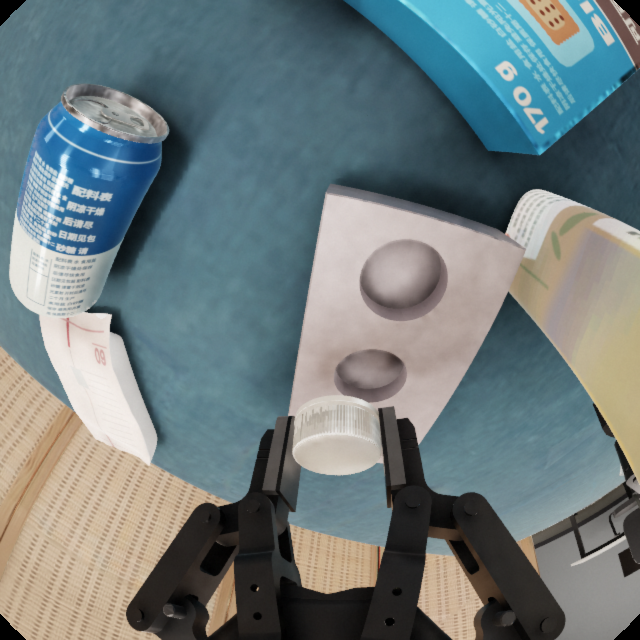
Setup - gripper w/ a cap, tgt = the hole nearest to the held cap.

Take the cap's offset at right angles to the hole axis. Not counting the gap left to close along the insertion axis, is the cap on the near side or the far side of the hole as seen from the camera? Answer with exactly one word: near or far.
near
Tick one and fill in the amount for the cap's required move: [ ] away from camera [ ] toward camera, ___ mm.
Away from camera, 3 mm
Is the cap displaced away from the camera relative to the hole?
No
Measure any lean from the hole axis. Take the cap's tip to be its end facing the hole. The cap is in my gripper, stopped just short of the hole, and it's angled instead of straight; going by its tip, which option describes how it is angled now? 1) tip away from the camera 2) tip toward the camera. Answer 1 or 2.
2
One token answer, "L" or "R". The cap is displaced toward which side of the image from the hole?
L
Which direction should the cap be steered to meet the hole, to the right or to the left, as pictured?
It should be steered to the right.
